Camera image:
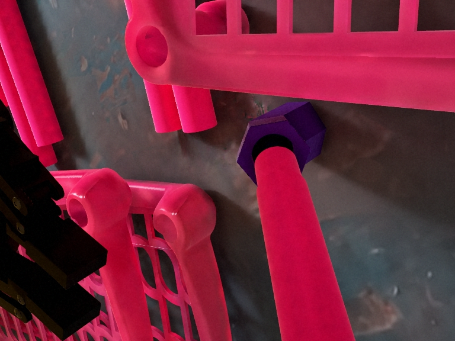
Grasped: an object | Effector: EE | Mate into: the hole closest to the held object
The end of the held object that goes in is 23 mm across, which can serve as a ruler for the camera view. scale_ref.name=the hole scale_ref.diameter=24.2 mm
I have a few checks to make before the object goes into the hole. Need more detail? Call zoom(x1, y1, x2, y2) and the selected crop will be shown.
zoom(180, 130, 350, 300)
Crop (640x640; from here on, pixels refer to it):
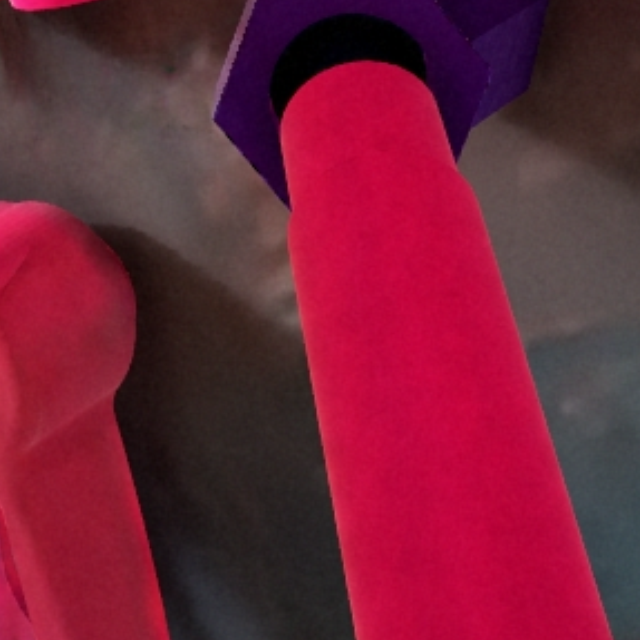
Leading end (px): (358, 125)
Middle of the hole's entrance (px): (352, 96)
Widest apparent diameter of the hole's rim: 167 px
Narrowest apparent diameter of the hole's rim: 163 px
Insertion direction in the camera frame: [0.03, -0.19, 0.98]
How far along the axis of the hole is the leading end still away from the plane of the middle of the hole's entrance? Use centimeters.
Can't tell exactly when looking along the axis: about 0.00 to 1.80 cm. A side view would settle it.
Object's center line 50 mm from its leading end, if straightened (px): (381, 198)
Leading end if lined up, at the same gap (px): (355, 104)
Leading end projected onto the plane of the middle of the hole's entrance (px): (356, 116)
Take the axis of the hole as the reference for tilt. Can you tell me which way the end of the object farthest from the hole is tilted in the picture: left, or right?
Right
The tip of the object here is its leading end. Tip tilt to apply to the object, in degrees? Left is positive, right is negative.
-5°
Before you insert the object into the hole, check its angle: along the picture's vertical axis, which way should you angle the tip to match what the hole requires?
Down
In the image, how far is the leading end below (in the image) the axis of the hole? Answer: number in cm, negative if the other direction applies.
0.30
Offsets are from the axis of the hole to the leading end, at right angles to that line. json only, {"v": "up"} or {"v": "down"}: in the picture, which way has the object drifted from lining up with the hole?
{"v": "down"}
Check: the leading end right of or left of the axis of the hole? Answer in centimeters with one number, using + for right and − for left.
0.06
